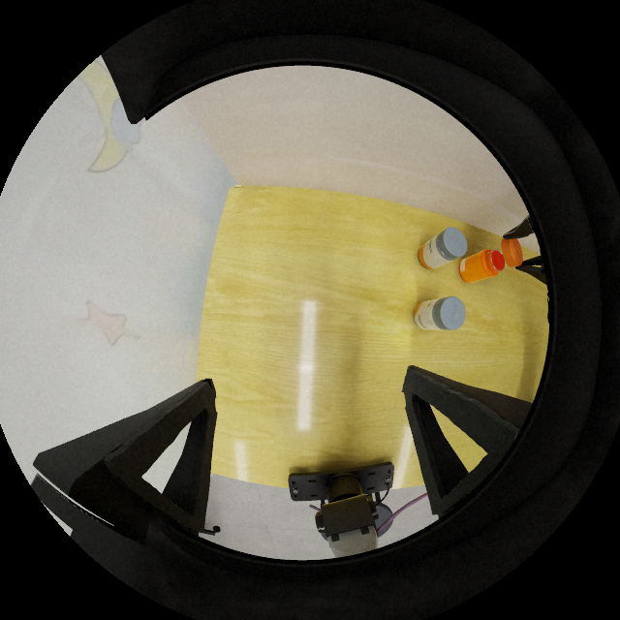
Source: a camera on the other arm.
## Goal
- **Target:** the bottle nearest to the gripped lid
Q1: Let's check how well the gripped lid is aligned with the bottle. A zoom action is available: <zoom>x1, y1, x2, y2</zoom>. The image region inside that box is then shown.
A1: <zoom>460, 200, 560, 300</zoom>
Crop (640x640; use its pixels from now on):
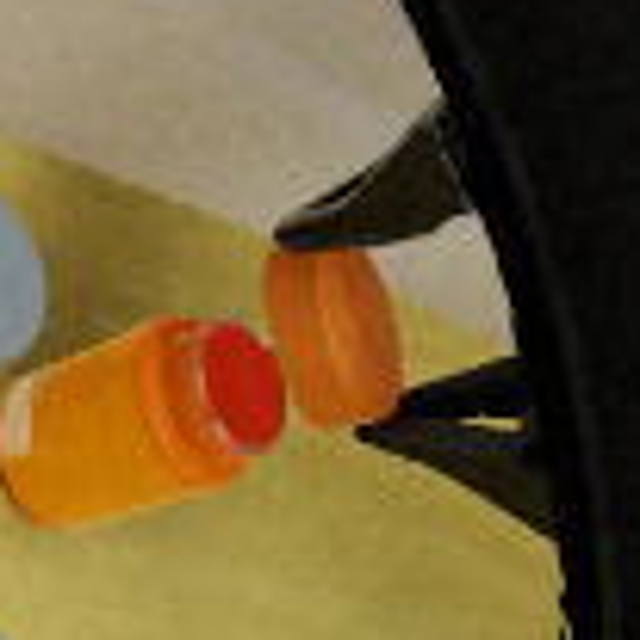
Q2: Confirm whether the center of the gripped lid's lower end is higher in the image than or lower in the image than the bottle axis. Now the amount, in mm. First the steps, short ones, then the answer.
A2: Leading end at [308, 335], bottle at [243, 385]
Gap along the axis ≈ 32.0 mm
Pushed straight on, it lands at [229, 365]
Its miss has a component of 23.3 px up in the image
Scale that way ≈ 3.66 px/mm
Offset = 23.3 / 3.66 = 6.4 mm
Answer: Higher, 6.4 mm
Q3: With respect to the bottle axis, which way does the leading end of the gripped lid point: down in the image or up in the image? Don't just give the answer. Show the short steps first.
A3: Leading end at [308, 335]
10 mm back along its center line: [338, 328]
If it were straight, that would be at [334, 326]
The difference has a component of 3.5 px down in the image
At about 3.98 px/mm, that's 3.5 / 3.98 = 0.9 mm
Its tail end leans asin(0.9 / 10) = 5° that way, so its leading end points up in the image
Answer: Up
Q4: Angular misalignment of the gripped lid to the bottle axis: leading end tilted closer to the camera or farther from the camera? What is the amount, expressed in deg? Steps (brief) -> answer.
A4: If it were straight, the gripped lid would be seen about 53° from end-on
It's seen about 65° from end-on
Its tail end leans 65 - 53 = 12° farther from the camera, so its leading end points closer to the camera
Answer: Closer, 12°
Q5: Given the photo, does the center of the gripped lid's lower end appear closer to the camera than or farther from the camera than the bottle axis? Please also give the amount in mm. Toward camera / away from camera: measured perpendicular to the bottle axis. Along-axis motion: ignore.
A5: Hard to tell from this view: somewhere between 13.0 mm closer and 0.0 mm. A closer look or another angle would help.
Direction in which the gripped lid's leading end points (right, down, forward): [-0.22, 0.04, 0.97]
